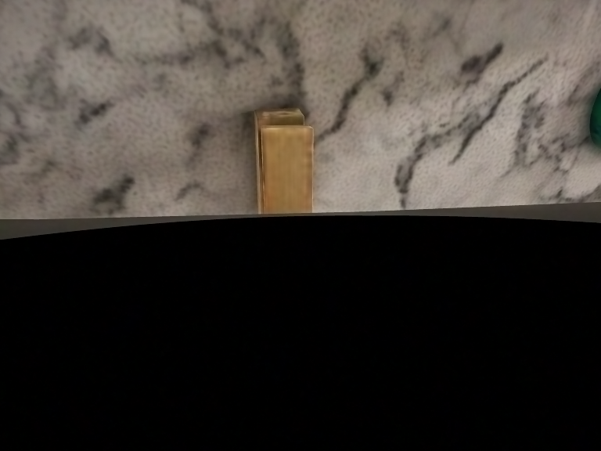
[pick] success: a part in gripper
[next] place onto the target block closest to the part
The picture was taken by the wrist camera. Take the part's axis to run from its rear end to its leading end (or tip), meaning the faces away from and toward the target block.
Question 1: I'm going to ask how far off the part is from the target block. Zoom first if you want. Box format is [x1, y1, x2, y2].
[220, 20, 500, 300]
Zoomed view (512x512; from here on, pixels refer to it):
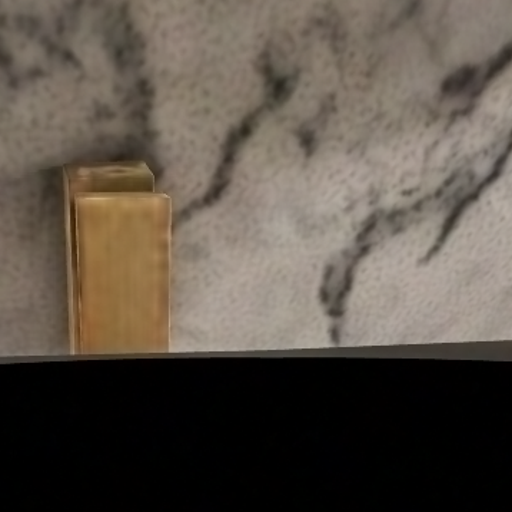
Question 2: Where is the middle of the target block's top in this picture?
(111, 295)
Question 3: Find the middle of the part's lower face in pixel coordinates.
(120, 320)
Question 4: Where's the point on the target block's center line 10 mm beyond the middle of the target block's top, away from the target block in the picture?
(117, 311)
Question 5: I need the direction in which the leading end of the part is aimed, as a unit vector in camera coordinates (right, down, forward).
[-0.14, -0.36, 0.92]
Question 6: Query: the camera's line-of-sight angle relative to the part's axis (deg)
18
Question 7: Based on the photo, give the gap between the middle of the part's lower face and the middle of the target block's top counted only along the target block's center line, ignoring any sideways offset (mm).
12.2
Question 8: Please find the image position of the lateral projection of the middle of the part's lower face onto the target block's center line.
(119, 314)
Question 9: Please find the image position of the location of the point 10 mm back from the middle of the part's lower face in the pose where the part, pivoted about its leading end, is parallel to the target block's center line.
(127, 337)
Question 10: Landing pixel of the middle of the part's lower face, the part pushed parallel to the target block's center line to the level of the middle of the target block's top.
(113, 301)
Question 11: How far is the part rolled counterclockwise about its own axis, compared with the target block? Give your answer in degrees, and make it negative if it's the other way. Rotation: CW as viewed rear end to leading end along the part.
-1
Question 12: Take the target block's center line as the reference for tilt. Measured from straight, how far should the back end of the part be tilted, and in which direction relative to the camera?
14°, away from the camera
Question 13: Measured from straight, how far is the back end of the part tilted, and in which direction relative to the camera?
14°, toward the camera
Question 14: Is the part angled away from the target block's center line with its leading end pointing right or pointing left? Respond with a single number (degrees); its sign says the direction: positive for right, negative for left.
0
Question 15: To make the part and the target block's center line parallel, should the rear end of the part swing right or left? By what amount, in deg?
0 degrees
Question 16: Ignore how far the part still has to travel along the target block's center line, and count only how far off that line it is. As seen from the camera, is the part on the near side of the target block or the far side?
far
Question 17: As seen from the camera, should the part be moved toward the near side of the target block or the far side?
near
